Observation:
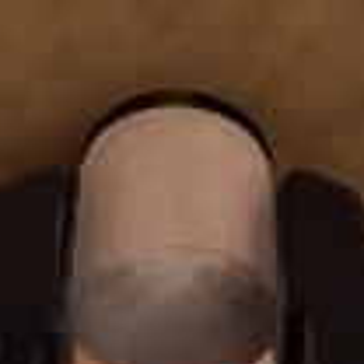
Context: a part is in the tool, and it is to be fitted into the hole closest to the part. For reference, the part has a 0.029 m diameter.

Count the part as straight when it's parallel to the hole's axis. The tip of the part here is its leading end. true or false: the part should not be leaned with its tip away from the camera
false
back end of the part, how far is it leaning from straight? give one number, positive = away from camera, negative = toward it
+7°
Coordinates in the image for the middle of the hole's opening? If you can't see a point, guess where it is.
(175, 172)
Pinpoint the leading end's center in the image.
(175, 176)
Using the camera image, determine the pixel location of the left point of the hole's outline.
(78, 169)
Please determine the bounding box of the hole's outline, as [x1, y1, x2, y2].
[78, 89, 272, 249]
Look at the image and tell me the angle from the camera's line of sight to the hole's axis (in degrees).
35 degrees
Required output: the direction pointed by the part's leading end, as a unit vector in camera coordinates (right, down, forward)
[0.04, -0.61, 0.79]
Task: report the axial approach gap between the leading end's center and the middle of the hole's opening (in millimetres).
4.3 mm
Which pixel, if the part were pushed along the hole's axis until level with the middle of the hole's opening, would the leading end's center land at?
(175, 161)
